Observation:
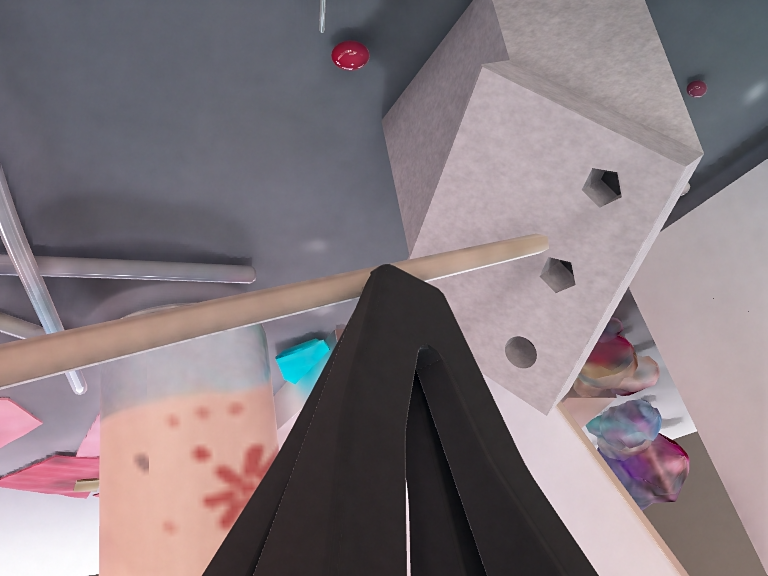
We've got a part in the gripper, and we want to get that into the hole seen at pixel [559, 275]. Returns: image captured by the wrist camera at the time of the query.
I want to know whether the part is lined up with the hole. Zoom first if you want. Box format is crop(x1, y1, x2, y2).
crop(430, 110, 620, 300)
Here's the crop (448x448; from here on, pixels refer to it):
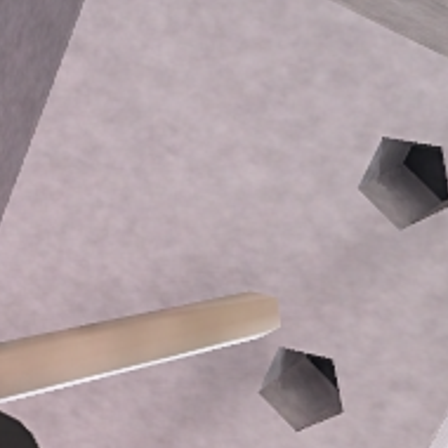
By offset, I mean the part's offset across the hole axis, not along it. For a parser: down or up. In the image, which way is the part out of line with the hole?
up
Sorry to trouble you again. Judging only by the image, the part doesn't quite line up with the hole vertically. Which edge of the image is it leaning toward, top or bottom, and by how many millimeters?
Top, 10.4 mm
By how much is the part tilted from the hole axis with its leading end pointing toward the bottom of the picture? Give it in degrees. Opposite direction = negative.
+8
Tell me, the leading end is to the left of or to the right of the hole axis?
left
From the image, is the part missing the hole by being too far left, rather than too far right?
Yes
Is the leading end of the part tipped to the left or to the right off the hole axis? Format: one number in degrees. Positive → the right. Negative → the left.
+5
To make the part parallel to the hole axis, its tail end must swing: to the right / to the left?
right
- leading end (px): (269, 313)
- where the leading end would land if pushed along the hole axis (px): (301, 292)
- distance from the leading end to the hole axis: 10.4 mm
